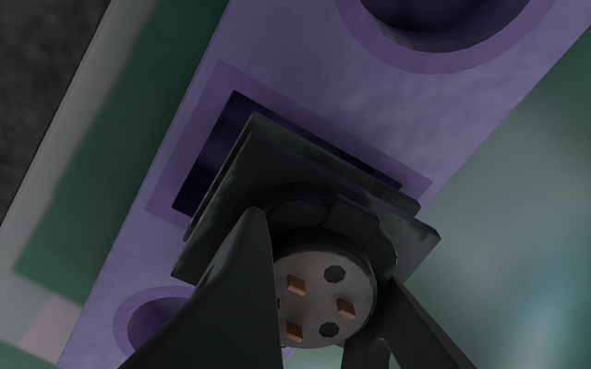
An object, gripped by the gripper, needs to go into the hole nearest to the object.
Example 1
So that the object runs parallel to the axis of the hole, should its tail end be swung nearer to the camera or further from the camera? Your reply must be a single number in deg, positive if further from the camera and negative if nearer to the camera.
5.6

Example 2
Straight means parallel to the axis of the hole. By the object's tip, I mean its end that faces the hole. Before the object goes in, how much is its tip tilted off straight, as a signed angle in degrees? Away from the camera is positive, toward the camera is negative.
+5.6°

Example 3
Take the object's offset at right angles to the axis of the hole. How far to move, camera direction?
1.2 mm toward the camera.

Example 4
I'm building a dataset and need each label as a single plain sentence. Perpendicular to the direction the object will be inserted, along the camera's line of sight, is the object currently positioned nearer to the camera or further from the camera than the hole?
It is positioned further from the camera.

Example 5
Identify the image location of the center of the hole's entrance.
(283, 196)

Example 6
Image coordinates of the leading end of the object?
(300, 217)

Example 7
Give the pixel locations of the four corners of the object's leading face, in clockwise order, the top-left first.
(253, 109), (418, 200), (337, 302), (183, 233)

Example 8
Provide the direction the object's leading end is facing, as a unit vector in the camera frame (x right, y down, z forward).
[-0.05, -0.43, 0.90]

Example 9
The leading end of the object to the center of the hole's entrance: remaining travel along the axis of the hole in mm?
8.0 mm

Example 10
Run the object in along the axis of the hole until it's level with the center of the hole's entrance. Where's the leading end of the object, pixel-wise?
(301, 201)

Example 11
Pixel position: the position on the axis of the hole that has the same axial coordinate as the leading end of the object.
(281, 211)

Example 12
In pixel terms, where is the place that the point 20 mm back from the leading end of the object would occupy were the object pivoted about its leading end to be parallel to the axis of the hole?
(297, 264)

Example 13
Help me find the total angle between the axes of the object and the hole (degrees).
7.5 degrees
